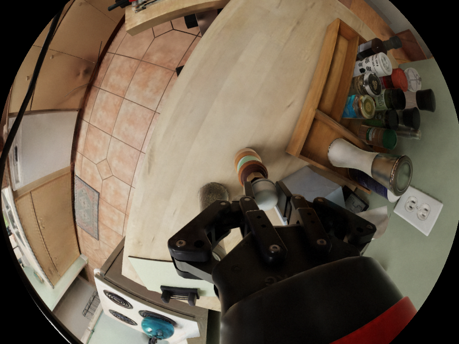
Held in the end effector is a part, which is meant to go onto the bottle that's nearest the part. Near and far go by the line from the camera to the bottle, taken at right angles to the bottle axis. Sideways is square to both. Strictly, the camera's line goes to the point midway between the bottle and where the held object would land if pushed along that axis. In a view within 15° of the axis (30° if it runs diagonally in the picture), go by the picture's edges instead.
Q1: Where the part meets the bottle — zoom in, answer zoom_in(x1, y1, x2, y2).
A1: zoom_in(200, 130, 300, 230)
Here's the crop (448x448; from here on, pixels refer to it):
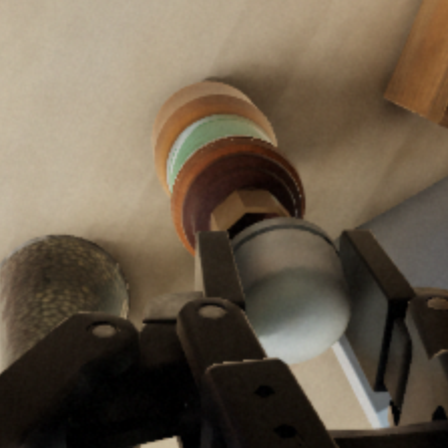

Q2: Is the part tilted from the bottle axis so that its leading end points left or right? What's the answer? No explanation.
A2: right

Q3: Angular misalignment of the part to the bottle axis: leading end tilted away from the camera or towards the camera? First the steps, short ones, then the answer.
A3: Leading end at x=278, y=270
10 mm back along its center line: x=285, y=295
If it were straight, that would be at x=287, y=287
The difference has a component of 6.4 px away from the camera
At about 3.86 px/mm, that's 6.4 / 3.86 = 1.7 mm
Its tail end leans asin(1.7 / 10) = 10° that way, so its leading end points towards the camera
Answer: towards

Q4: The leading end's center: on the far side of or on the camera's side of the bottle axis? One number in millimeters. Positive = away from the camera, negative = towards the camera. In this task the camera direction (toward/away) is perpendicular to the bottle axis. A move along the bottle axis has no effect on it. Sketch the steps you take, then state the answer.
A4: Leading end at x=278, y=270, bottle at x=259, y=246
Gap along the axis ≈ 26.6 mm
Pushed straight on, it lands at x=258, y=233
Its miss has a component of 12.5 px towards the camera
Scale that way ≈ 3.34 px/mm
Offset = 12.5 / 3.34 = 3.7 mm
Answer: -3.7

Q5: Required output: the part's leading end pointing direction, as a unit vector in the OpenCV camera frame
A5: [0.01, -0.47, 0.88]

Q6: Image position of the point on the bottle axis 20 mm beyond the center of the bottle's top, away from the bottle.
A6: x=273, y=275

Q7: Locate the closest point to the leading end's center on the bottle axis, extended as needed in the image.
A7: x=278, y=286
